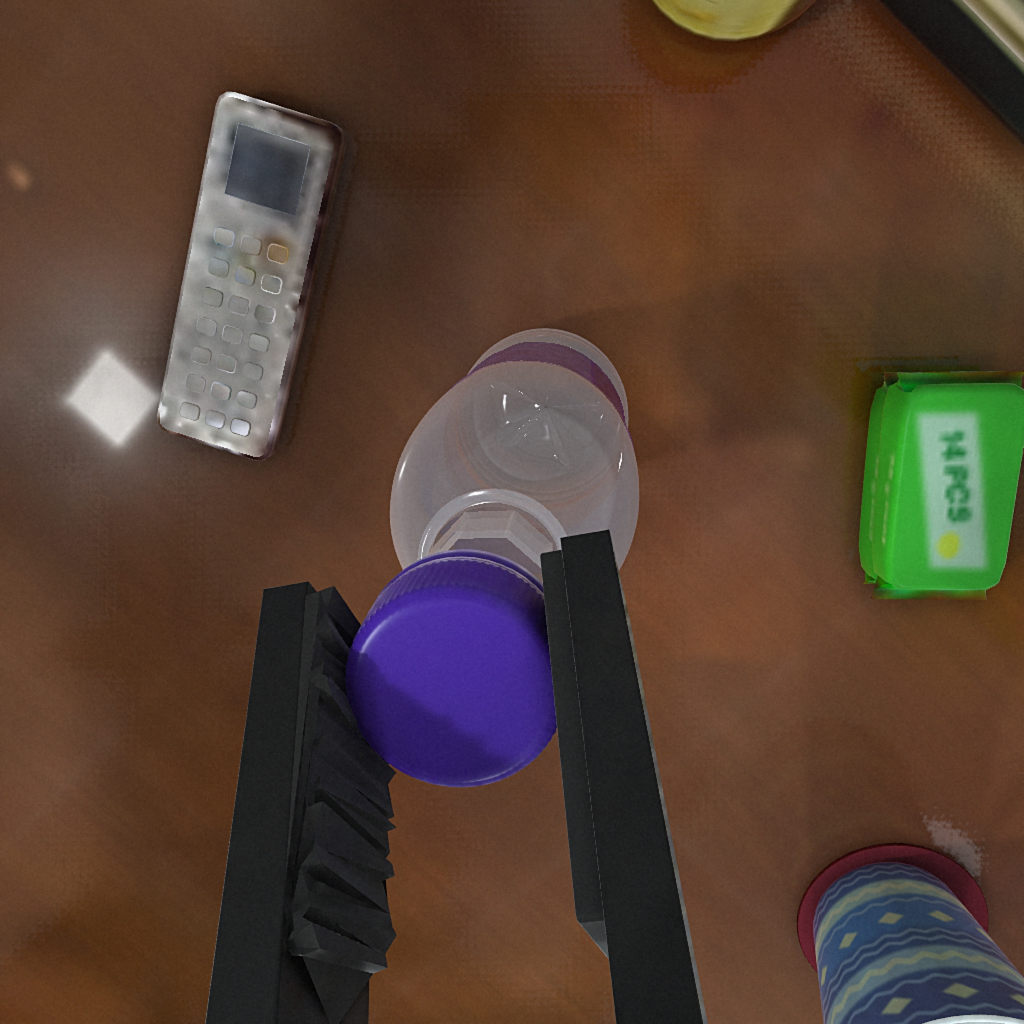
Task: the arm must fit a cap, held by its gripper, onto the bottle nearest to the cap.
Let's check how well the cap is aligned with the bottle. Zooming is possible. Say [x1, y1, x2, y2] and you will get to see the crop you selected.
[270, 420, 610, 760]
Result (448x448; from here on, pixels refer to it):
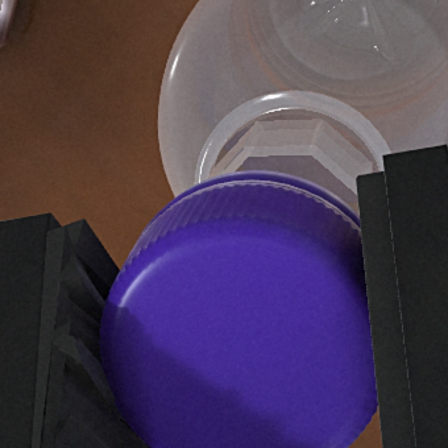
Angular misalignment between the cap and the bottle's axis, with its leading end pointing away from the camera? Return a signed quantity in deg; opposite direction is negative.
-1
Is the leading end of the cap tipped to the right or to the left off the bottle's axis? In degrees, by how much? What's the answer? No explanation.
Left, 1°
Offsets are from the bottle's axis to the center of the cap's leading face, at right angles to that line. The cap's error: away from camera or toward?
Toward the camera.
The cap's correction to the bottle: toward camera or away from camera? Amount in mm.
Away from camera, 2 mm.
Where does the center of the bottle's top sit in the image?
(284, 227)
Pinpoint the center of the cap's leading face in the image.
(261, 293)
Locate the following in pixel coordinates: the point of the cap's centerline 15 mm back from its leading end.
(243, 354)
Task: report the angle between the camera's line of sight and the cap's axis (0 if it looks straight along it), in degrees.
25°
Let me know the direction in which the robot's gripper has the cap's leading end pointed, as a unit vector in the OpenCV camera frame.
[0.07, -0.28, 0.96]
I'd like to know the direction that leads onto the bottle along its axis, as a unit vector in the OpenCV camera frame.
[0.08, -0.26, 0.96]
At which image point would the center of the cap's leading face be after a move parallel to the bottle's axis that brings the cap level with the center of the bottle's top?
(287, 211)
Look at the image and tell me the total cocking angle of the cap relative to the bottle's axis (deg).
1°
